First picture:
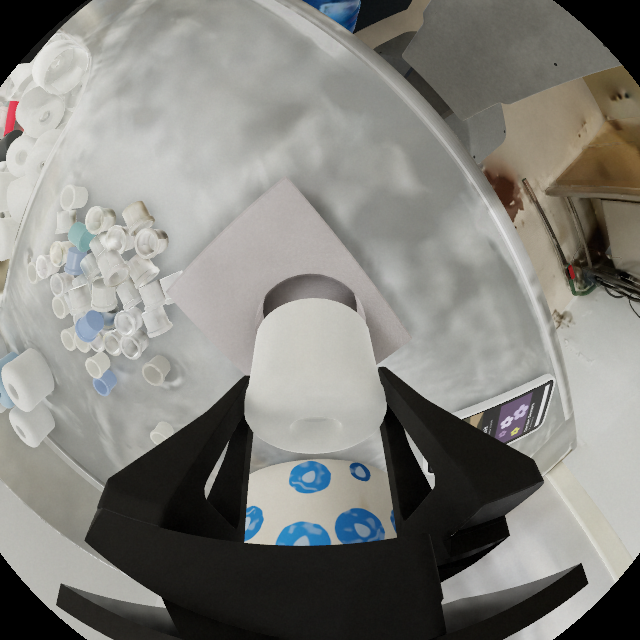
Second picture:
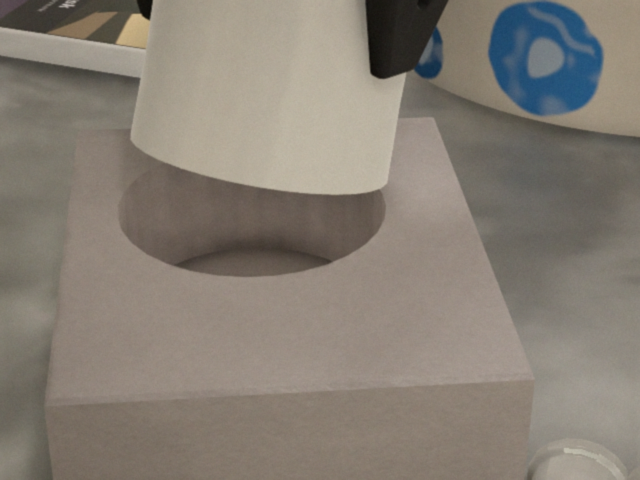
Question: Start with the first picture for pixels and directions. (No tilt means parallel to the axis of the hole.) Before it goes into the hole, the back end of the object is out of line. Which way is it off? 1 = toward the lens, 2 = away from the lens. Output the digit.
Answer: 2
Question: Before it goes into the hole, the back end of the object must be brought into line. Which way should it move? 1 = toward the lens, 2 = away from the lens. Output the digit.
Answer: 1
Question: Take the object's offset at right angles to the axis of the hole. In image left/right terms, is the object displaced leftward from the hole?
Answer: No
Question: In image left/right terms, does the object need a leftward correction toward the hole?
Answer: Yes
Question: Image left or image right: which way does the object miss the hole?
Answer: Image right
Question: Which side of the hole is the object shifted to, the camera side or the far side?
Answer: The far side, 4.8 mm.
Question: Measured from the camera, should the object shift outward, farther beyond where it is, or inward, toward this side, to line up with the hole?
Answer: Inward
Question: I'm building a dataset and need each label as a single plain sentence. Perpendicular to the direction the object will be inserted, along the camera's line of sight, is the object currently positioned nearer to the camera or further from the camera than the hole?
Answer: It is positioned further from the camera.
